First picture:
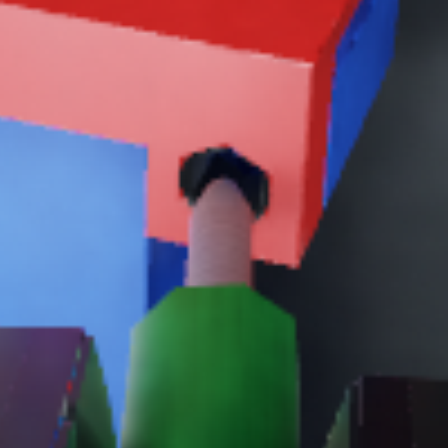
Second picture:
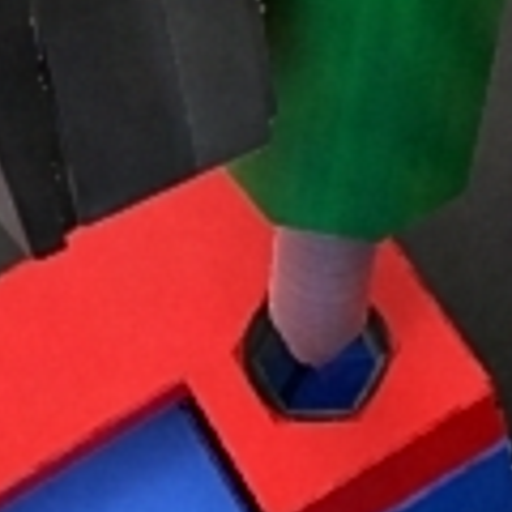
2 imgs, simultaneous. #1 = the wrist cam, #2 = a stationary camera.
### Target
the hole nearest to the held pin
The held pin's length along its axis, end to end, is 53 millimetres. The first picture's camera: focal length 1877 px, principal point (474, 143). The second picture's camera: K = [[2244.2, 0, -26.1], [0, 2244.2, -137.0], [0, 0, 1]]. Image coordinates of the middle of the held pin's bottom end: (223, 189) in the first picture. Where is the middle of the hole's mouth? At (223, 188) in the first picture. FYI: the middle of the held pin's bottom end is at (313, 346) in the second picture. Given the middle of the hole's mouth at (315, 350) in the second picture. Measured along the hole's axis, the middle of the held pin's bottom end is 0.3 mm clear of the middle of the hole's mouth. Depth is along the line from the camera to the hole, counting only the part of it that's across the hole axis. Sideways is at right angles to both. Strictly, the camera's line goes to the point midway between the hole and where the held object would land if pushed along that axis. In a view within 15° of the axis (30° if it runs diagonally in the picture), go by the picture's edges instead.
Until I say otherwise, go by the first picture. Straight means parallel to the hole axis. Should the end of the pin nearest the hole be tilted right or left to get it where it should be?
right

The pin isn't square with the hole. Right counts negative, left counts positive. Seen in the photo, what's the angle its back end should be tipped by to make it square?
14°
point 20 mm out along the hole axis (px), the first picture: (158, 309)
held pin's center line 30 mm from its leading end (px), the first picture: (214, 388)
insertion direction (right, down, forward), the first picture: [0.18, -0.52, 0.83]
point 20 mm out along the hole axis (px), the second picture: (256, 226)
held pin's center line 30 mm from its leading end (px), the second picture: (348, 70)
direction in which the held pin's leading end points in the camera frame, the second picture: [0.05, 0.65, 0.76]
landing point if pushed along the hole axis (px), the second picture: (314, 348)
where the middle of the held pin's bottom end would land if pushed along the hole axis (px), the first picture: (224, 187)
